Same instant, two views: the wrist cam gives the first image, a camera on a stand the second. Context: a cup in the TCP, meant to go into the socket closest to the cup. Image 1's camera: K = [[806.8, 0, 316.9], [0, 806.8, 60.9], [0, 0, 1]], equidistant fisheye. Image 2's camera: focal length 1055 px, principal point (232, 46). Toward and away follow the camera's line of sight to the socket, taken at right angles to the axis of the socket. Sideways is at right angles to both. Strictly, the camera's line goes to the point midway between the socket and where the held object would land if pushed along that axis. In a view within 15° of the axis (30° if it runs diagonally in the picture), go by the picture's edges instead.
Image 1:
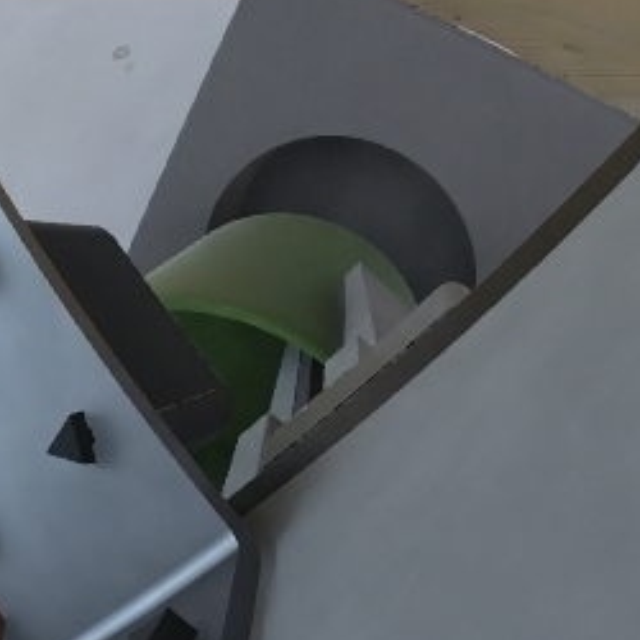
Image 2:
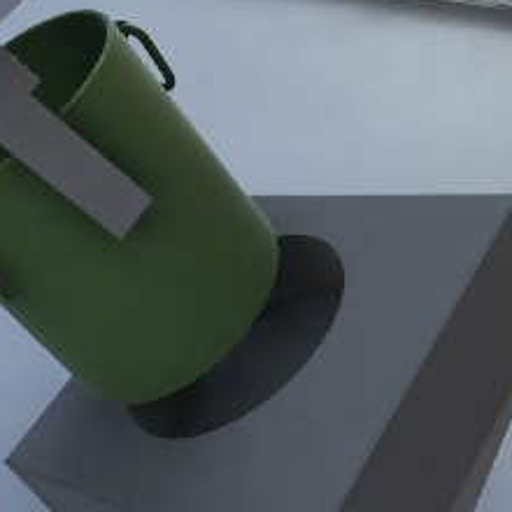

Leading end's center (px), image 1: (286, 346)
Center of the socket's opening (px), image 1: (334, 275)
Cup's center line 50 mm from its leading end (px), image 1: (245, 418)
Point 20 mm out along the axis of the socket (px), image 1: (316, 296)
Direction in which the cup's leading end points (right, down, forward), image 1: [0.14, 0.02, 0.99]
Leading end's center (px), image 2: (176, 300)
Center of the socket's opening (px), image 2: (232, 328)
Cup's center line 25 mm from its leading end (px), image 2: (131, 249)
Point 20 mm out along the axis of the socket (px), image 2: (195, 282)
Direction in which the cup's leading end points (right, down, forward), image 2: [0.53, 0.73, 0.43]
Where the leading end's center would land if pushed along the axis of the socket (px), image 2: (190, 317)
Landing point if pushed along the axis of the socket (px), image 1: (294, 336)
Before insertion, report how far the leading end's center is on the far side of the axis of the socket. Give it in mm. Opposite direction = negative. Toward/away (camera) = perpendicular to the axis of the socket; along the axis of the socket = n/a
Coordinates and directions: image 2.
21.4
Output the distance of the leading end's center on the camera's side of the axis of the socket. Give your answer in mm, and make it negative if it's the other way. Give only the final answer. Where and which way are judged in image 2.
-21.4
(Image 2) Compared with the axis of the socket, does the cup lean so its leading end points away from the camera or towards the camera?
Away
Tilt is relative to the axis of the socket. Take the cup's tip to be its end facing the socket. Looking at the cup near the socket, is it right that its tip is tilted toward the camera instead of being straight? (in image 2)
No
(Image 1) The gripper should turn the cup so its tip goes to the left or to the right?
So the tip goes to the right.
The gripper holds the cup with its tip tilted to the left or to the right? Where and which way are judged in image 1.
The tip is tilted to the left.
